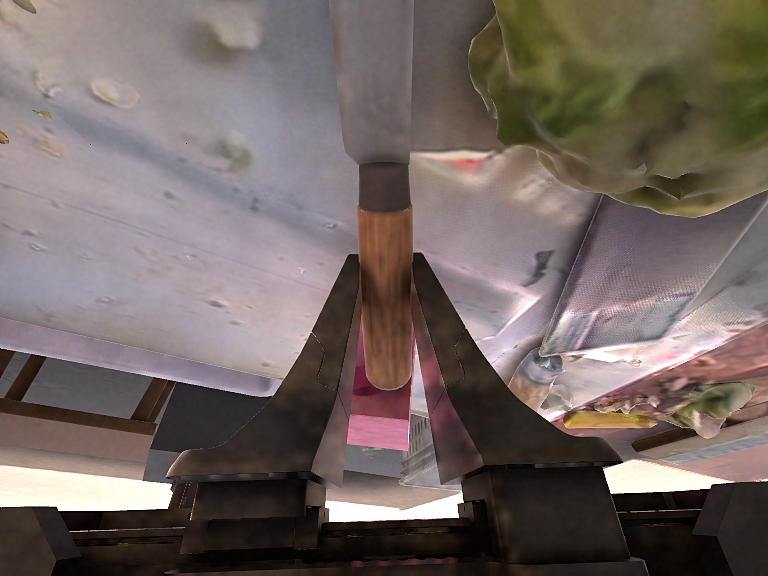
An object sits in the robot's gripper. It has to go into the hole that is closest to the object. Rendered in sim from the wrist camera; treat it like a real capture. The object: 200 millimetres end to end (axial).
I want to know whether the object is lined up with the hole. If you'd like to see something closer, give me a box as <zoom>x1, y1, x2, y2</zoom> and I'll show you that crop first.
<zoom>320, 270, 470, 420</zoom>
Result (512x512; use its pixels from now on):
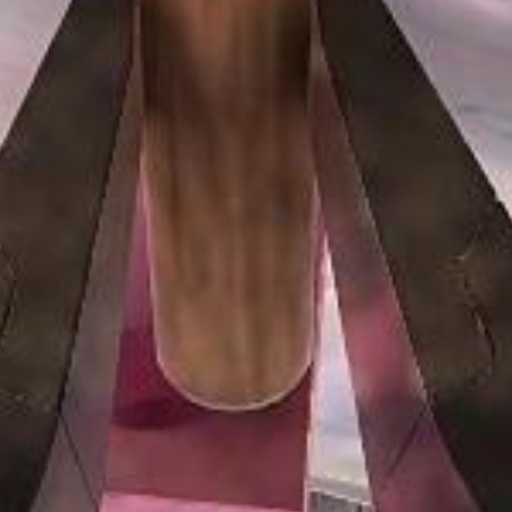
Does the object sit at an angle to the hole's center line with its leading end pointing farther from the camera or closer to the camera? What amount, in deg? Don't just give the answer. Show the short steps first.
Leading end at (234, 371)
50 mm back along its center line: (228, 131)
If it were straight, that would be at (221, 147)
The difference has a component of 16.1 px farther from the camera
At about 6.9 px/mm, that's 16.1 / 6.9 = 2.3 mm
Its tail end leans asin(2.3 / 50) = 3° that way, so its leading end points closer to the camera
=> 3° closer
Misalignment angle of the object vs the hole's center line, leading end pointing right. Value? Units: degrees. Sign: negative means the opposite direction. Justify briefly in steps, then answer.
Leading end at (234, 371)
50 mm back along its center line: (228, 131)
If it were straight, that would be at (221, 147)
The difference has a component of 8.7 px right
At about 8.91 px/mm, that's 8.7 / 8.91 = 1.0 mm
Its tail end leans asin(1.0 / 50) = 1° that way, so its leading end points left
=> -1
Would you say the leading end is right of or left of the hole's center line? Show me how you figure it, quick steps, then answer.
Leading end at (234, 371), hole at (153, 376)
Gap along the axis ≈ 2.5 mm
Pushed straight in, it lands at (235, 380)
Its miss has a component of 81.4 px right
Scale that way ≈ 7.01 px/mm
Offset = 81.4 / 7.01 = 11.6 mm
=> Right
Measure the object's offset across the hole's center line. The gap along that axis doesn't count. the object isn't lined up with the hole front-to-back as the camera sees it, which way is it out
forward, toward the camera
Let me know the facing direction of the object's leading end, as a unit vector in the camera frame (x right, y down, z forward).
[0.02, 0.72, 0.70]
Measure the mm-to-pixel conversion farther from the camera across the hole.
6.3
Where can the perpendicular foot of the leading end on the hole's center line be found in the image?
(151, 367)
